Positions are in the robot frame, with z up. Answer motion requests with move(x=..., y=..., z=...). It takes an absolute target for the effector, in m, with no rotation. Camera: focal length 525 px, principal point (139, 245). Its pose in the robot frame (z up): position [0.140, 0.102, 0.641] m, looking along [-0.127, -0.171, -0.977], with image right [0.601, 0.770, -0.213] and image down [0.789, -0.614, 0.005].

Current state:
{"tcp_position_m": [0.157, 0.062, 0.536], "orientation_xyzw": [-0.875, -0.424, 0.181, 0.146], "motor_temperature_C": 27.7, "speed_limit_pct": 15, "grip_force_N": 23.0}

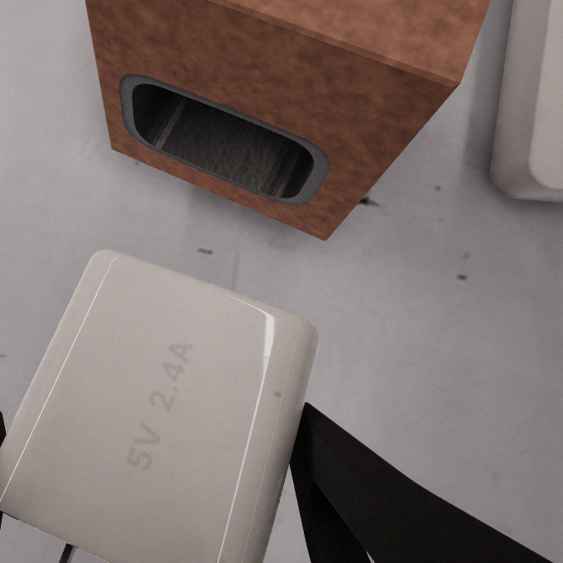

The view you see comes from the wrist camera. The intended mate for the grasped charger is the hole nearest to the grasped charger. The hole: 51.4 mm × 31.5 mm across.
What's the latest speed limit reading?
15%

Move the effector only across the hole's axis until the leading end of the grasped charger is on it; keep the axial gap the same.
move(x=0.146, y=0.049, z=0.521)
